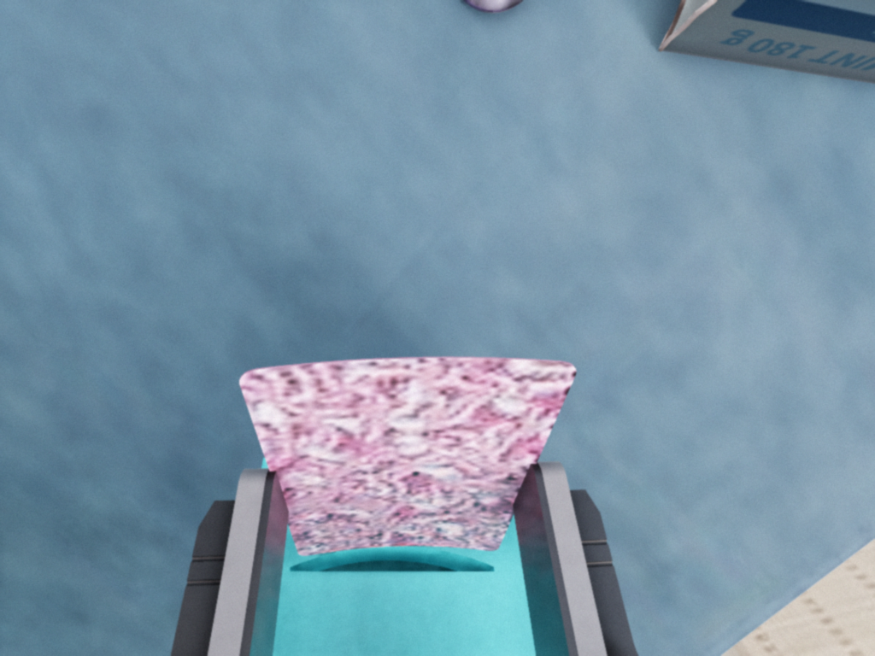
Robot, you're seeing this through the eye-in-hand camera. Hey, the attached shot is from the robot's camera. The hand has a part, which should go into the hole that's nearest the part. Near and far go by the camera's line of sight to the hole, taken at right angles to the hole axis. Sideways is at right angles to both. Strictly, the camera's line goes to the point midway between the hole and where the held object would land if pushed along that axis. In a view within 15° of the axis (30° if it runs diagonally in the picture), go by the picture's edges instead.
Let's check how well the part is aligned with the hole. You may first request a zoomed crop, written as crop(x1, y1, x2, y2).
crop(200, 240, 610, 650)
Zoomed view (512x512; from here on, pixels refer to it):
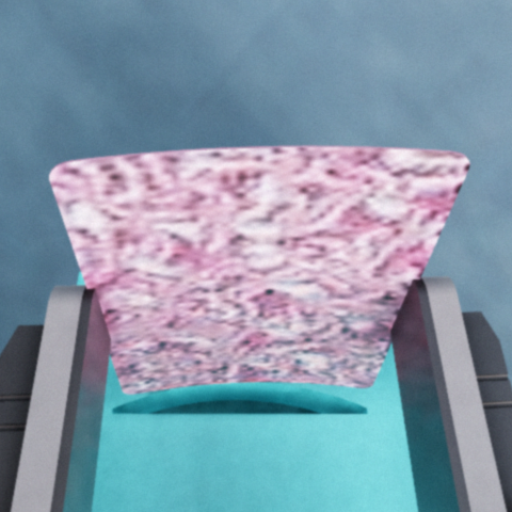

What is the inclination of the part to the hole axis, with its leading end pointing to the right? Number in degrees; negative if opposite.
6

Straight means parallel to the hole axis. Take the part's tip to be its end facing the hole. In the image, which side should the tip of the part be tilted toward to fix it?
Left

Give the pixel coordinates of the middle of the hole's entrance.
(244, 397)

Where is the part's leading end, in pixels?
(249, 386)

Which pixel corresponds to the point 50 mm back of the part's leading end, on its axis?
(257, 281)

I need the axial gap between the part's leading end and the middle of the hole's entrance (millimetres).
9.0 mm

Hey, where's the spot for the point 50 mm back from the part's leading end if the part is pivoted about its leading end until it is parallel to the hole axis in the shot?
(291, 288)

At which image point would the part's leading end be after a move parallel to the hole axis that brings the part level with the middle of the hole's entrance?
(244, 399)
